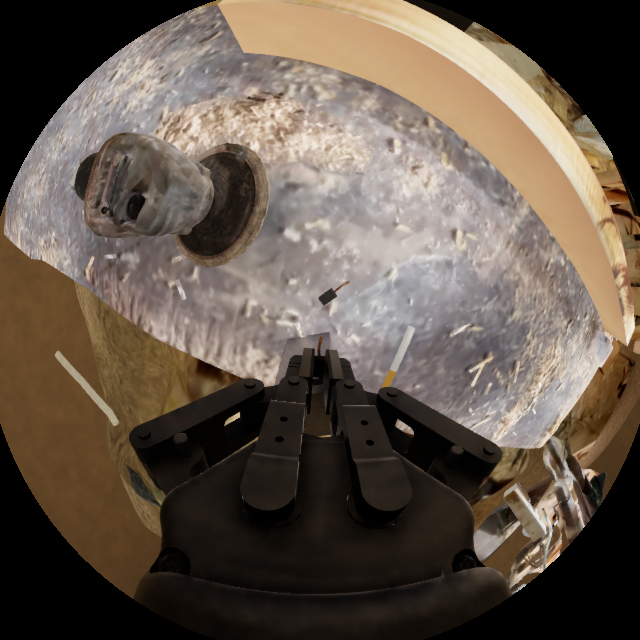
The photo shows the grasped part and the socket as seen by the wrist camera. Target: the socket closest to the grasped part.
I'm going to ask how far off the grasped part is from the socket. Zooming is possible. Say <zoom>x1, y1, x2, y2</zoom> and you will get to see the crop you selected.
<zoom>260, 330, 360, 430</zoom>
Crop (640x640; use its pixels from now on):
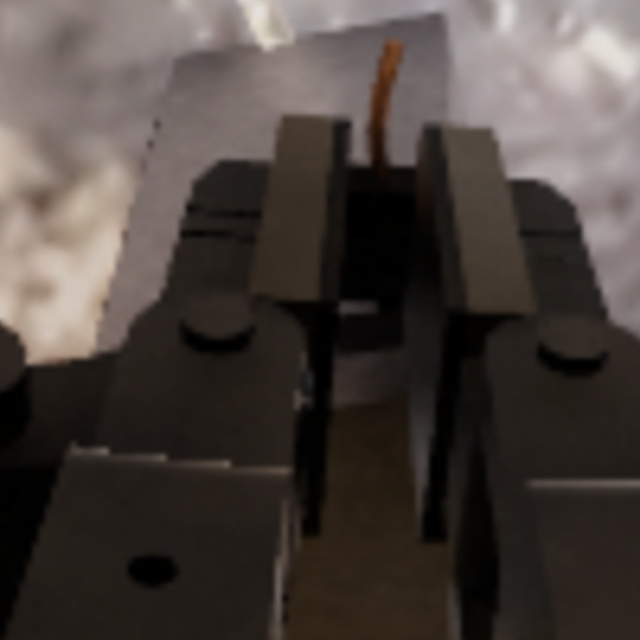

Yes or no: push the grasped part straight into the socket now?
No. Swing the grasped part's rear end 15 deg left and 5 deg farther from the camera, pivoting on its leading end. Shift the grasped part 3.0 mm closer to the camera. Then guide it straight in.

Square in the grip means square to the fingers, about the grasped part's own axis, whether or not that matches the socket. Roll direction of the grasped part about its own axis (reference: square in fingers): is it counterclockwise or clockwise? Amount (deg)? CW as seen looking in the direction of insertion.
Can't tell exactly from this view: probably between 14 deg clockwise and 17 deg counterclockwise. I'd look again from closer, or from another side.
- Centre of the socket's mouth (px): (376, 330)
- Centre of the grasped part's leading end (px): (370, 290)
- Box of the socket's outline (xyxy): [326, 302, 425, 358]
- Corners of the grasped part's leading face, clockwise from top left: (332, 272), (409, 277), (410, 308), (330, 303)
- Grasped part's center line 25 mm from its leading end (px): (391, 80)
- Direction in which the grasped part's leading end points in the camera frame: [-0.08, 0.90, 0.43]
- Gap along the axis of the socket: 2.9 mm
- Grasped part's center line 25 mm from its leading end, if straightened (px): (318, 76)
